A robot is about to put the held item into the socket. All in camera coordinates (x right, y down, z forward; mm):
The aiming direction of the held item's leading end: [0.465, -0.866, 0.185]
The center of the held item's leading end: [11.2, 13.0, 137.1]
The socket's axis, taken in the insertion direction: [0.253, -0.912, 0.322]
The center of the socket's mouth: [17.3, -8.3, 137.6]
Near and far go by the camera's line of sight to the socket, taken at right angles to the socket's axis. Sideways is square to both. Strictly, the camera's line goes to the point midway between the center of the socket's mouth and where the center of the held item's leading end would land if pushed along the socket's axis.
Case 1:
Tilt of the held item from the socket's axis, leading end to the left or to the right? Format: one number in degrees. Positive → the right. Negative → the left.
13.3

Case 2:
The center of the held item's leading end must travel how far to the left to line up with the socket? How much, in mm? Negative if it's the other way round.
-0.9

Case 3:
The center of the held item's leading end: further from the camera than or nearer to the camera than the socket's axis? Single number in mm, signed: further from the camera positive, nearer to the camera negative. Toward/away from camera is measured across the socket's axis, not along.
6.6

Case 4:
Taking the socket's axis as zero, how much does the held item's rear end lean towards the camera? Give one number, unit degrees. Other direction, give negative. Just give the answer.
-6.4
